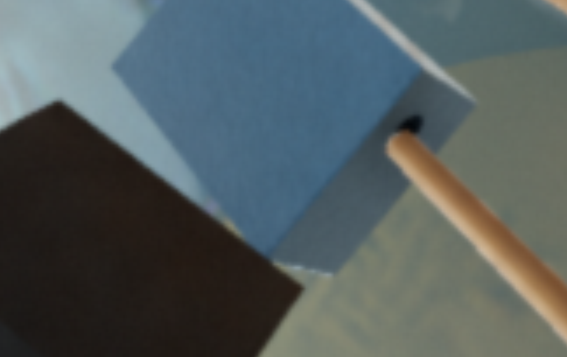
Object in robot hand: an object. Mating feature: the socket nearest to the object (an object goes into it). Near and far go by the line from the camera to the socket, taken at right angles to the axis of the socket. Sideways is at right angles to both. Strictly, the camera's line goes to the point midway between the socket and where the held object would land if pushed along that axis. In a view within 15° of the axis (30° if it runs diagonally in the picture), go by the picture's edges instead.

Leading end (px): (395, 139)
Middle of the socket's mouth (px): (408, 130)
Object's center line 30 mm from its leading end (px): (527, 272)
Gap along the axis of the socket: 1.9 mm
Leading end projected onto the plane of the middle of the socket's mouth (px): (388, 132)
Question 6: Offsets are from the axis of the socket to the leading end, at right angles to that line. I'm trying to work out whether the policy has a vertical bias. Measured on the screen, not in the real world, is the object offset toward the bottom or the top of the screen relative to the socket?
Bottom
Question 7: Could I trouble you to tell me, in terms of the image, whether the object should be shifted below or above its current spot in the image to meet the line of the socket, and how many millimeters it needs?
Above, 2.6 mm
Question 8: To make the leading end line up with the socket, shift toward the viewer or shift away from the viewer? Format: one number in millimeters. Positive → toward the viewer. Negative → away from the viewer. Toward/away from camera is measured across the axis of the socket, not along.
-4.3
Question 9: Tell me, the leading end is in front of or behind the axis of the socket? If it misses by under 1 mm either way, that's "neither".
In front
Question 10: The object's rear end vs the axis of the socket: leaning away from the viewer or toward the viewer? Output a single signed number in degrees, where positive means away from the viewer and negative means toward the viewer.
6
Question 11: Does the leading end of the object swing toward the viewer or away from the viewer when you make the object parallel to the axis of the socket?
Away
